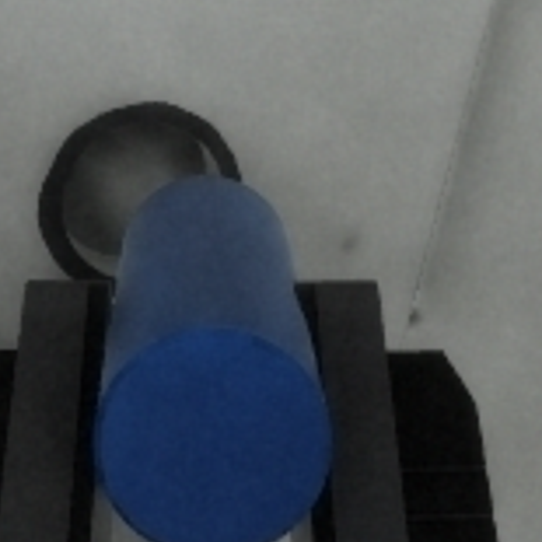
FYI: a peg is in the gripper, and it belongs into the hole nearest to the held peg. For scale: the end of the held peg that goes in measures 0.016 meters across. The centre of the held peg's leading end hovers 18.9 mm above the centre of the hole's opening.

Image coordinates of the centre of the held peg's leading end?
[205, 256]
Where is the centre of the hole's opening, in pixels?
[143, 201]
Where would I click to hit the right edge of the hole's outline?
[224, 195]
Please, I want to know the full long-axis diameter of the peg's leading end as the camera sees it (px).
168
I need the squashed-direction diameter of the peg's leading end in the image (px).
163
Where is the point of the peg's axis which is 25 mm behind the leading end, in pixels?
[207, 334]
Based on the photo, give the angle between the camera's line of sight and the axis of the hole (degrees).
21
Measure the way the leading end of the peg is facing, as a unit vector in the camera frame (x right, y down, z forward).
[0.00, -0.12, 0.99]
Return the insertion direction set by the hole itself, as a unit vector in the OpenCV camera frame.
[-0.24, -0.20, 0.95]
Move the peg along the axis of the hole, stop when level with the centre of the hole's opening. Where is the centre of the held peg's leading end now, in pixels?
[162, 198]
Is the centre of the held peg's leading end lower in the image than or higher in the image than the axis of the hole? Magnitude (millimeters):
0.3 mm higher
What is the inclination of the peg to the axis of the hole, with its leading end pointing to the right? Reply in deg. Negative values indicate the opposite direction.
14
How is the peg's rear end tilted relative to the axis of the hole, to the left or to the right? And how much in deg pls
14 degrees left
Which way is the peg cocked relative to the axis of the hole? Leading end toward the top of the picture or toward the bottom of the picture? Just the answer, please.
down
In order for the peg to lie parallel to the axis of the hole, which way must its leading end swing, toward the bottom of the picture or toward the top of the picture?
up
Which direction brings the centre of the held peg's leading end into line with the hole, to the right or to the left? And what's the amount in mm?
2.0 mm left
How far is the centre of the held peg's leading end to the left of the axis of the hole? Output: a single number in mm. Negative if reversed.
-2.0
